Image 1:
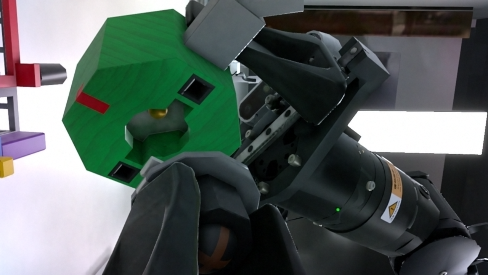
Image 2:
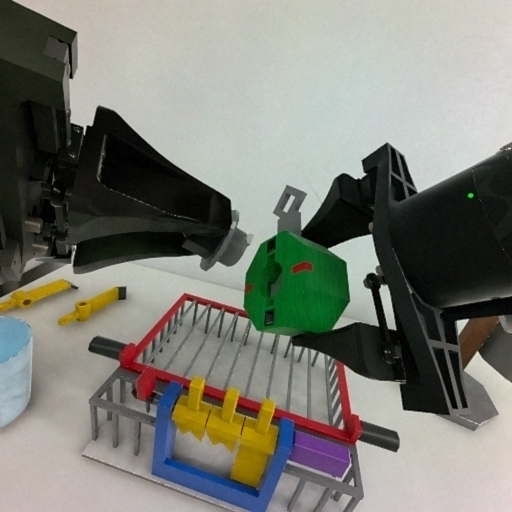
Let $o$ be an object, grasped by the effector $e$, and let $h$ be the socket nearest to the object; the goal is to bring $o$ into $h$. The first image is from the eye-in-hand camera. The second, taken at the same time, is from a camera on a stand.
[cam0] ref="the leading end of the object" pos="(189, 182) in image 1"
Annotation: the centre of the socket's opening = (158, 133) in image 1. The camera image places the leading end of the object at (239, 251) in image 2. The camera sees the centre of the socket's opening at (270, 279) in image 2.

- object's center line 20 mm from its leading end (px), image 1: (200, 219)
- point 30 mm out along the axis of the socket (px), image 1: (158, 191)
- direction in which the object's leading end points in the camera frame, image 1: [-0.27, -0.47, 0.84]
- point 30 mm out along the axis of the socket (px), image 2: (232, 268)
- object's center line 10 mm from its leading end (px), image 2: (225, 243)
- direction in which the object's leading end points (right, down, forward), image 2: [0.81, 0.47, 0.35]
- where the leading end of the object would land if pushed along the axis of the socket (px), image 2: (277, 263)
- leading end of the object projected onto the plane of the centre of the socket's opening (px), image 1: (185, 126)

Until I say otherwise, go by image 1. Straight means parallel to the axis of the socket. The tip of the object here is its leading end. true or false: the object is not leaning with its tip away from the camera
false

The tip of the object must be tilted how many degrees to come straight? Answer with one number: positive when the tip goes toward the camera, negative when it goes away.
+14°

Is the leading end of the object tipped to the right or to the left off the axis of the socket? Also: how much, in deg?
6 deg left

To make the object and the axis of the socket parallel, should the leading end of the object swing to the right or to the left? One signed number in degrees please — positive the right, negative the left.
6

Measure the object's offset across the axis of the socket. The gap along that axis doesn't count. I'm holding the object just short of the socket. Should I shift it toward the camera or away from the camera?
I should shift it away from the camera.

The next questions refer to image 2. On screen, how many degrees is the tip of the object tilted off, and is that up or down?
11°, down
